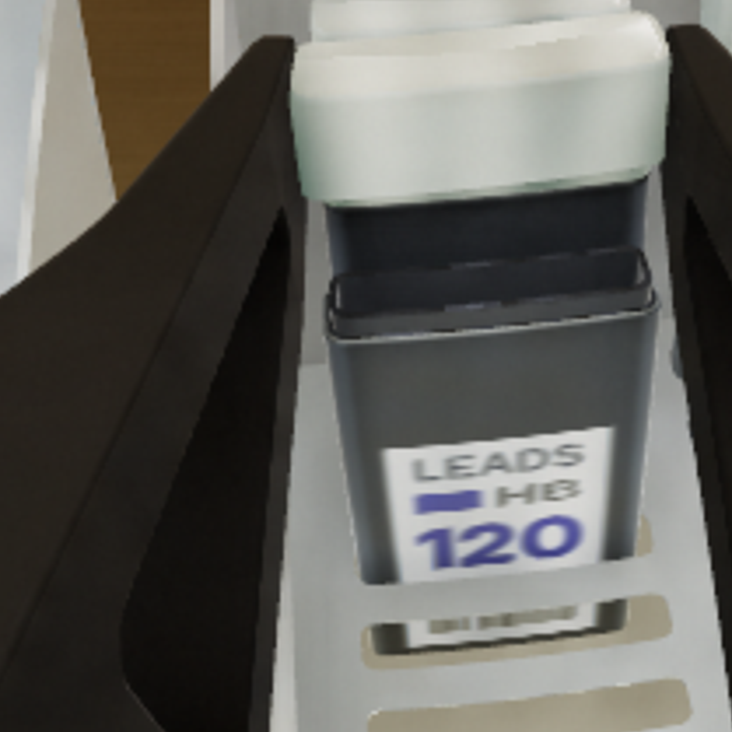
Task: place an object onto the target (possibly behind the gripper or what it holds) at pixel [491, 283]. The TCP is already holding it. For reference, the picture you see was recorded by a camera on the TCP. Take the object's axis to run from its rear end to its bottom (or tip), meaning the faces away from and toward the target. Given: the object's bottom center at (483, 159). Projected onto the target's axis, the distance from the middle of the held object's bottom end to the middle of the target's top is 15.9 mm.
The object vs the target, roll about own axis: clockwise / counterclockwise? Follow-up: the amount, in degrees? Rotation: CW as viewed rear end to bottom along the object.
counterclockwise, 0.6°
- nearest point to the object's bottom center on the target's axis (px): (489, 158)
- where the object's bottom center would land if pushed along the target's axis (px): (485, 284)
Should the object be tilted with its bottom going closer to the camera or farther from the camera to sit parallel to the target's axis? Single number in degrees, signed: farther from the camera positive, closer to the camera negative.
-1.8
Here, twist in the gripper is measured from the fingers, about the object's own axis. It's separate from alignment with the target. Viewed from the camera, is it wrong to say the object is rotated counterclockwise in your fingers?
No
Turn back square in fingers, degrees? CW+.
+6.3°
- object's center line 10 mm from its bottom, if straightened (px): (481, 69)
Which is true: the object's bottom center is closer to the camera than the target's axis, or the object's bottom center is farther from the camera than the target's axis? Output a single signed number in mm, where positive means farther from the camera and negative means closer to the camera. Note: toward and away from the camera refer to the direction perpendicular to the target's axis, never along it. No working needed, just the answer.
-0.1
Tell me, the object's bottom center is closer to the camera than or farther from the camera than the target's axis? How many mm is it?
closer, 0.1 mm
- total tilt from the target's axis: 2.0°
